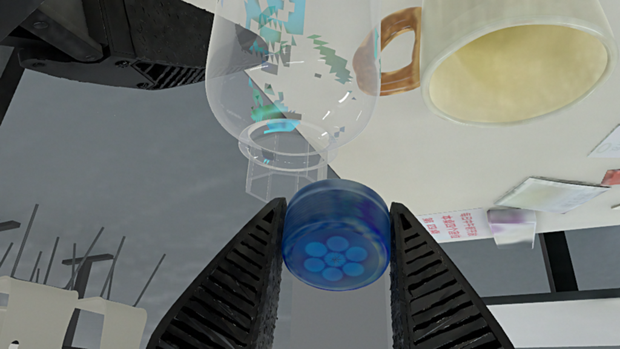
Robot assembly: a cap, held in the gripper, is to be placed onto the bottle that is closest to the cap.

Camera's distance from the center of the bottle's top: 13.8 cm
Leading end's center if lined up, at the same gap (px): [283, 213]
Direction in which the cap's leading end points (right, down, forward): [0.09, -0.62, 0.78]
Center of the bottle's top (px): [285, 190]
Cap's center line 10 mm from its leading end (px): [336, 242]
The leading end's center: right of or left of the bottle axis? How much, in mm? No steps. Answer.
16.4 mm right
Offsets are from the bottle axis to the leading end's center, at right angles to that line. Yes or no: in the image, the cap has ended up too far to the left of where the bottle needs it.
No
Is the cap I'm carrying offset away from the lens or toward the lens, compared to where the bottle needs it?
It's offset away from the lens.
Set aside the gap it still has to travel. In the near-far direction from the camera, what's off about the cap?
It's too far from the camera.
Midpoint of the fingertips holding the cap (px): [338, 201]
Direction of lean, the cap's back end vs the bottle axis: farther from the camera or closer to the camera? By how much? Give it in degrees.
25° closer
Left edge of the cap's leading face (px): [286, 213]
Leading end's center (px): [337, 217]
